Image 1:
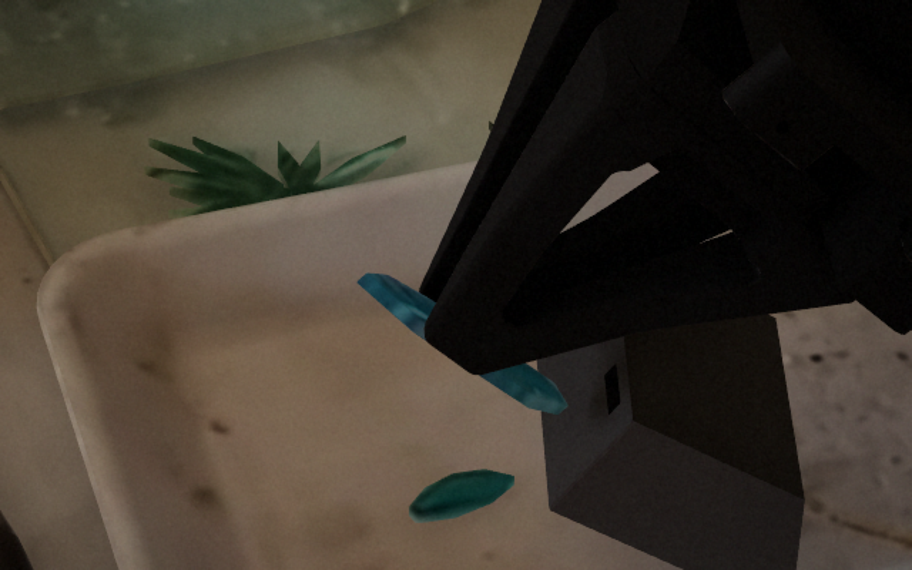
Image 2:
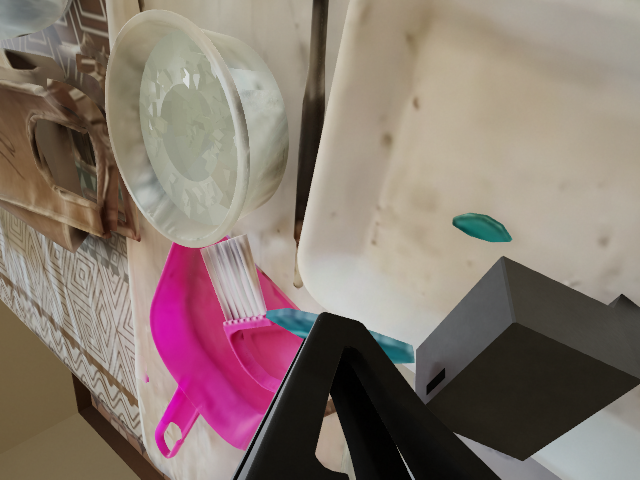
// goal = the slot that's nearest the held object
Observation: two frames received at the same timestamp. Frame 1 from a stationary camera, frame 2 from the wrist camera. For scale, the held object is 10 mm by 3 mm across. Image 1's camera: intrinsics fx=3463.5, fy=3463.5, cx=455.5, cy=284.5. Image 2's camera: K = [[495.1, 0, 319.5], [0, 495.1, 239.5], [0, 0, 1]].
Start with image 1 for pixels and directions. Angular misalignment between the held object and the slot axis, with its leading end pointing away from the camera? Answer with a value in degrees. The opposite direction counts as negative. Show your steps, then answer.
If it were straight, the held object would be seen about 64° from end-on
It's seen about 59° from end-on
Its tail end leans 64 - 59 = 5° towards the camera, so its leading end points away from the camera
So: 5
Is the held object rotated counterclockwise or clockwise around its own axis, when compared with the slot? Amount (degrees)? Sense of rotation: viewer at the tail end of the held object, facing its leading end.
counterclockwise, 5°
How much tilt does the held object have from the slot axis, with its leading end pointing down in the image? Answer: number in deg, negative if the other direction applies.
7
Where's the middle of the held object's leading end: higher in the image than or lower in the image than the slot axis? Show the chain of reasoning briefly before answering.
Leading end at (562,407), slot at (612,388)
Gap along the axis ≈ 6.3 mm
Pushed straight in, it lands at (589,420)
Its miss has a component of 37.7 px down in the image
Scale that way ≈ 5.28 px/mm
Offset = 37.7 / 5.28 = 7.1 mm
So: lower
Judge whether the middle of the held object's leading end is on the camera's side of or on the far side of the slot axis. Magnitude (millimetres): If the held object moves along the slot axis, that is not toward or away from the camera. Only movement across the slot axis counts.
far side, 3.1 mm
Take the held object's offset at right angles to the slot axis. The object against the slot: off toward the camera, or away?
away
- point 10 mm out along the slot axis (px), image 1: (569,368)
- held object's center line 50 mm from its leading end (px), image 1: (365,278)
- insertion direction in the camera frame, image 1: [0.83, 0.39, 0.40]
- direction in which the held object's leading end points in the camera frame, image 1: [0.73, 0.49, 0.47]
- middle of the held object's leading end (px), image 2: (415,358)
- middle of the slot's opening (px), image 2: (435,381)
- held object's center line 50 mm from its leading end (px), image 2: (270,313)
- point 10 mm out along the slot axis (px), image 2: (407,369)
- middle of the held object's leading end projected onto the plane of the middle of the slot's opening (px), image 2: (432,365)
